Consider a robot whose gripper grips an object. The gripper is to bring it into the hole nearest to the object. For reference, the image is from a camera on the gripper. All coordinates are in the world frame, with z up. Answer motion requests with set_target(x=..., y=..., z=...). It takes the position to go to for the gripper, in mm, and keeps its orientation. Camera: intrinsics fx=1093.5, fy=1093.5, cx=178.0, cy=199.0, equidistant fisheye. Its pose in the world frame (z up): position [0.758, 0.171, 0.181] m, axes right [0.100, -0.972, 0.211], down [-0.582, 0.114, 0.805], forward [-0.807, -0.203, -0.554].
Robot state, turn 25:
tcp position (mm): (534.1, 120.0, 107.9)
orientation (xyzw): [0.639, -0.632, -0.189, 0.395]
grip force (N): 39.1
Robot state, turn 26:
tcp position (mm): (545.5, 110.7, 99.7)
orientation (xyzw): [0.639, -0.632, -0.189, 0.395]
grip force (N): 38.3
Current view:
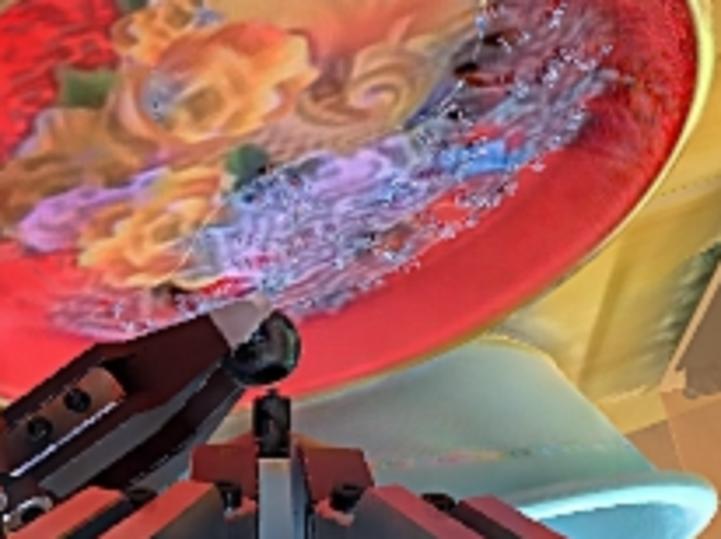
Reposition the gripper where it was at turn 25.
set_target(x=534.1, y=120.0, z=107.9)
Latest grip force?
38.3 N
